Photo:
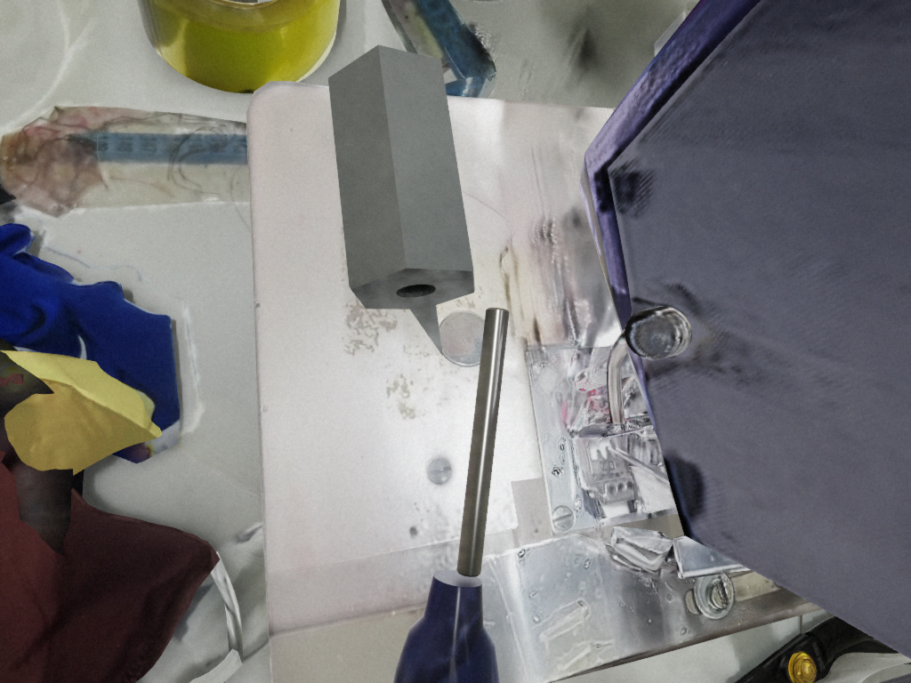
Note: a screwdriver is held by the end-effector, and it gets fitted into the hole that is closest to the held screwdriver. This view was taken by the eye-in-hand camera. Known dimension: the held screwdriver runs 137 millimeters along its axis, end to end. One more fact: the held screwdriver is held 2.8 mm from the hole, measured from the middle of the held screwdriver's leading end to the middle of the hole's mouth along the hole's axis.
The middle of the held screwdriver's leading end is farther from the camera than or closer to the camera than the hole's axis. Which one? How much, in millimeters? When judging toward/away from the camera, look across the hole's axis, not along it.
10.5 mm farther
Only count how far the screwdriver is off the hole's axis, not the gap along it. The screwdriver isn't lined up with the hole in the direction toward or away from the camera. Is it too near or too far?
Too far
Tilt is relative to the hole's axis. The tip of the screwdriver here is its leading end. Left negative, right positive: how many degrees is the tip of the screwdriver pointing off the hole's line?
14°
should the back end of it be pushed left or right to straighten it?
right
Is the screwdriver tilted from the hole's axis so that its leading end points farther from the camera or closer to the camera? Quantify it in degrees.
8° closer
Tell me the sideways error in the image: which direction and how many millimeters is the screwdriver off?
Right, 15.1 mm
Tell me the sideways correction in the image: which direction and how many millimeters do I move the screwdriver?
Left, 15.1 mm
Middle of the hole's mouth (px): (416, 291)
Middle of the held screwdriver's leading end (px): (497, 309)
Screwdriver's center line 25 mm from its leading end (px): (485, 433)
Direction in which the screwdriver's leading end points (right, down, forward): [0.10, -0.99, 0.08]
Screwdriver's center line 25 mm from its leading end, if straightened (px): (518, 433)
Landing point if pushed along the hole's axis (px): (495, 296)
